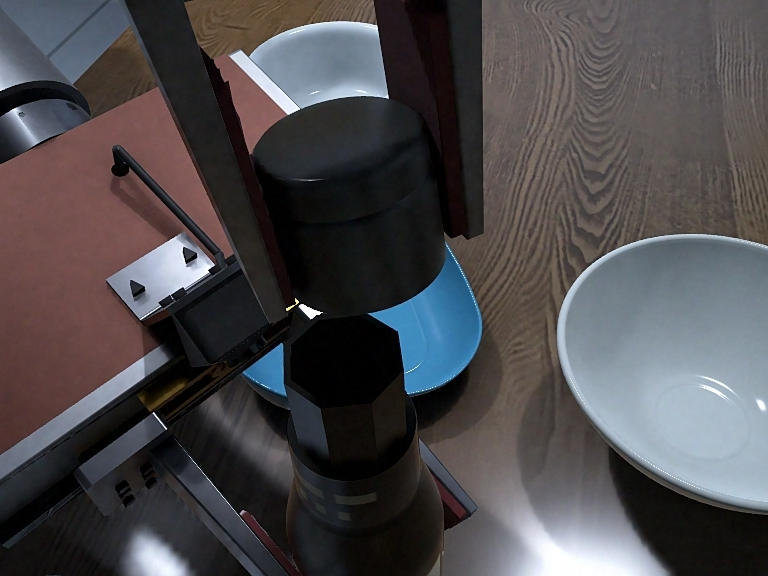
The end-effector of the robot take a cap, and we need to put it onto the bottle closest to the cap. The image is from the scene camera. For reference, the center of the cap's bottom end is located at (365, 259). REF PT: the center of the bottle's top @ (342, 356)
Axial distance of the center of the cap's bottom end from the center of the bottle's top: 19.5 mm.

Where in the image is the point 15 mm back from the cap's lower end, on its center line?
(349, 193)
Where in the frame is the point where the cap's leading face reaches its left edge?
(285, 276)
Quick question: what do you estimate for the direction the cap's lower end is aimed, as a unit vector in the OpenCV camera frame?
[0.17, 0.76, 0.63]
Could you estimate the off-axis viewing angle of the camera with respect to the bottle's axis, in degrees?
37.9
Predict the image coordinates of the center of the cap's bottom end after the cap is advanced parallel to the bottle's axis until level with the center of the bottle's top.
(370, 325)
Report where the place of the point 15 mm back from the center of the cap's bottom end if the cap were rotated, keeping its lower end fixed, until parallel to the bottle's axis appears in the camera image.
(359, 199)
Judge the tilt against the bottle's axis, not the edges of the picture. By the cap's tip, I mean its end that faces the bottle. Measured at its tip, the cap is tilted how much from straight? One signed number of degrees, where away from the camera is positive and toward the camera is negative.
-8.1°
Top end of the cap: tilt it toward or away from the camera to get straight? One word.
toward
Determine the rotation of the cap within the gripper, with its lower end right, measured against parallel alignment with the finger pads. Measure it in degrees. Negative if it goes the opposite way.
0.0
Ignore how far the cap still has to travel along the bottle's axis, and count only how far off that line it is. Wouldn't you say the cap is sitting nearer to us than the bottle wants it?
No
